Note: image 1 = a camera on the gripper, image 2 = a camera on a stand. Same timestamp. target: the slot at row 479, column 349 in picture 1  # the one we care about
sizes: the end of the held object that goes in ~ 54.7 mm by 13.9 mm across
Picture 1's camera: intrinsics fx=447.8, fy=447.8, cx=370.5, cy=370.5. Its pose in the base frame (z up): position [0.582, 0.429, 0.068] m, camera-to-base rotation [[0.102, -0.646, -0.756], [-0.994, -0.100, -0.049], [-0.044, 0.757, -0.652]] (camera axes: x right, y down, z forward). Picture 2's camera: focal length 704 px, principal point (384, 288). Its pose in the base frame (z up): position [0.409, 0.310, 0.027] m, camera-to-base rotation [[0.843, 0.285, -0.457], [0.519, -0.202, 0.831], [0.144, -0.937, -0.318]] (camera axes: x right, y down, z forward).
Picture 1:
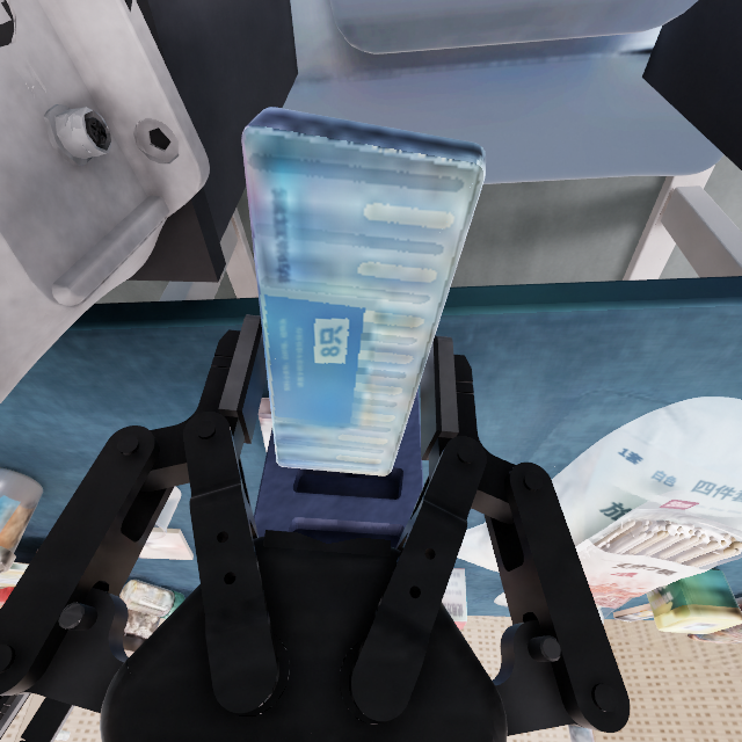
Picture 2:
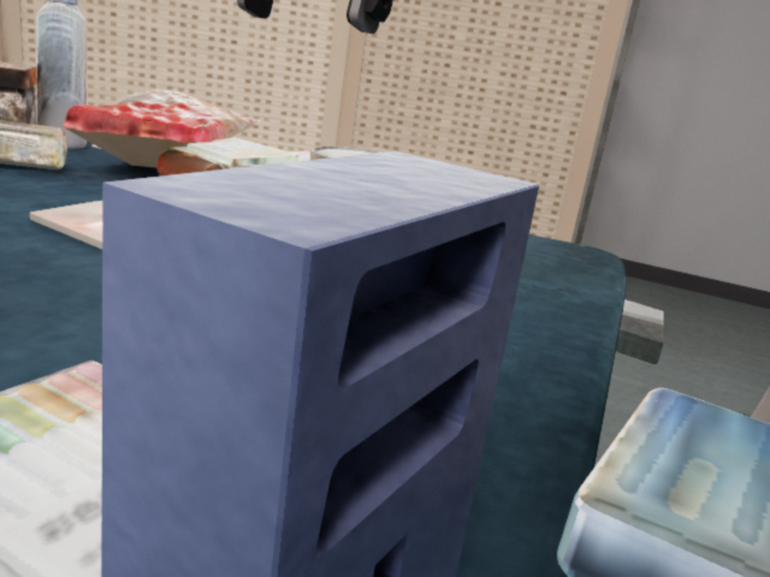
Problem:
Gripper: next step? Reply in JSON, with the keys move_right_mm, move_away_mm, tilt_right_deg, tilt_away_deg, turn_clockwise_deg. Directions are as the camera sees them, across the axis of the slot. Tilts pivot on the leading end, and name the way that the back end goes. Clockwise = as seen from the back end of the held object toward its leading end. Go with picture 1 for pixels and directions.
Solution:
{"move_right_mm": 7.3, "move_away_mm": 8.8, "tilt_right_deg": -1, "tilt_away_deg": 0, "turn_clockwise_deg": 0}
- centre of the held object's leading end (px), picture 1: (337, 460)
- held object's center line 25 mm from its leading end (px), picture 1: (340, 431)
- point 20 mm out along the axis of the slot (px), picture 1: (352, 461)
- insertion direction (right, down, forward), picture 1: [-0.10, 0.65, 0.76]
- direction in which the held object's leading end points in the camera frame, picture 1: [-0.11, 0.65, 0.75]
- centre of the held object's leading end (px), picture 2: (605, 461)
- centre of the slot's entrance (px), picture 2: (410, 443)
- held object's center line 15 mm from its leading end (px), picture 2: (691, 497)
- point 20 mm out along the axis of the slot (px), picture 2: (502, 485)
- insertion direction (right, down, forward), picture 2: [-0.84, -0.28, 0.46]
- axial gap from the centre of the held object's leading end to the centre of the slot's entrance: 35.4 mm
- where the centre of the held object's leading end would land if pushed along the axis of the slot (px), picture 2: (434, 392)
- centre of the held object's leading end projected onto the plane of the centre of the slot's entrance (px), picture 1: (334, 493)
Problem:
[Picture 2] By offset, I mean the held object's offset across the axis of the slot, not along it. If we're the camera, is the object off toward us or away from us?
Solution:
away from us
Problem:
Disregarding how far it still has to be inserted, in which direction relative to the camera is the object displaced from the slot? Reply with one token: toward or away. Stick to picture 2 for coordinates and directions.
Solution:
away
